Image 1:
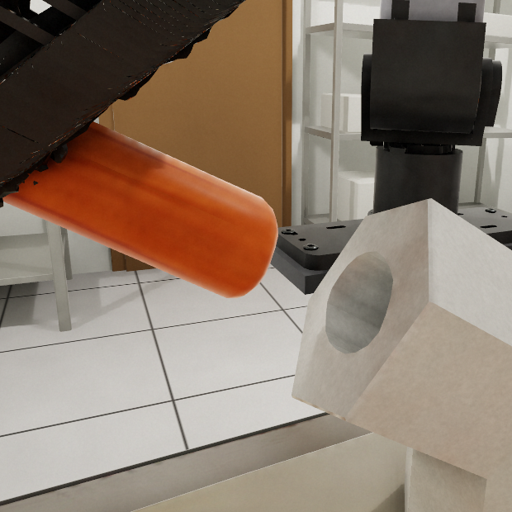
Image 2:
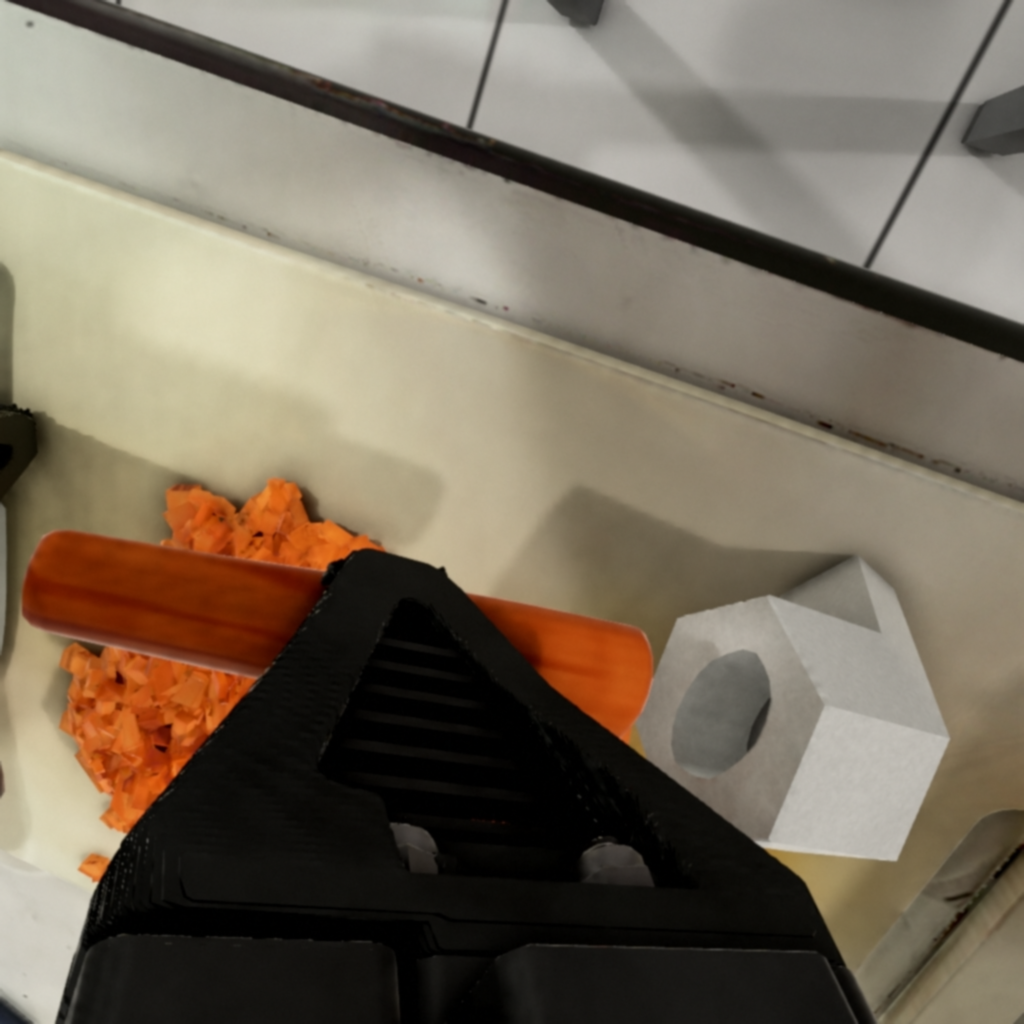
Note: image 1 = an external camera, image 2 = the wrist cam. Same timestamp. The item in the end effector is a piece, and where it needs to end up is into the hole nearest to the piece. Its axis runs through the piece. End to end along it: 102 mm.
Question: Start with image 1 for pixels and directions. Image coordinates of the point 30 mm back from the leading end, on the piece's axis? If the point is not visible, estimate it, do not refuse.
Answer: x=105, y=185

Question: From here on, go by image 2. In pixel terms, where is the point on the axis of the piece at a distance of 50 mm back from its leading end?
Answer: x=374, y=643

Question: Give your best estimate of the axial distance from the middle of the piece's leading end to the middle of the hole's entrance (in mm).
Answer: 23 mm

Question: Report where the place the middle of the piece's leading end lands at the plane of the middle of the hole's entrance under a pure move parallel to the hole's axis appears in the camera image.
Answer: x=715, y=714

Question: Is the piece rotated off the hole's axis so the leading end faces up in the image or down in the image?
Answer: Up

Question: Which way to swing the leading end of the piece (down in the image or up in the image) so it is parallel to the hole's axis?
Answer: Down

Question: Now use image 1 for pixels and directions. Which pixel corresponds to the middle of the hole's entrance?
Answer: x=356, y=300

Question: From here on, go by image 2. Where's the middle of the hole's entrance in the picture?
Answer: x=717, y=715

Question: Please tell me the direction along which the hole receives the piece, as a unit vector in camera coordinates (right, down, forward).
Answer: [0.85, 0.29, 0.44]

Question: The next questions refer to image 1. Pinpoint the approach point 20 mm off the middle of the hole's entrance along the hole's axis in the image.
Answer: x=275, y=258

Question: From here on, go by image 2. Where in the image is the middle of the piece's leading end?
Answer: x=624, y=693

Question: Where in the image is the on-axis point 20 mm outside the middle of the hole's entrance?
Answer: x=640, y=696

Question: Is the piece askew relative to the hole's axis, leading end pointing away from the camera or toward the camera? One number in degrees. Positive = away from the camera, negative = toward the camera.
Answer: -4

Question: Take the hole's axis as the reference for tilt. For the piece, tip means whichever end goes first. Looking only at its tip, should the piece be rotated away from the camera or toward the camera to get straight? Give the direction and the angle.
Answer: Away from the camera, 4°

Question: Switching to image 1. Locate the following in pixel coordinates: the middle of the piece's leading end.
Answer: x=259, y=254

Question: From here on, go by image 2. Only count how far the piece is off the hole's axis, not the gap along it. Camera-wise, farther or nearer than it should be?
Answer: Farther

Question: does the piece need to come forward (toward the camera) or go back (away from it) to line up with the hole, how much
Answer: forward, 1 mm

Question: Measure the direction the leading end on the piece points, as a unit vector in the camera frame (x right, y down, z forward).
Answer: [0.89, 0.25, 0.37]

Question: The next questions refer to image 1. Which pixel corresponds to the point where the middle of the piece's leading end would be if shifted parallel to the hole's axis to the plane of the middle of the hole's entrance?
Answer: x=355, y=303

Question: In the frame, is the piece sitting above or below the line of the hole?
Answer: Below

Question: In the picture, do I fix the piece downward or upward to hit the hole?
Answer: Fix it upward in the picture.
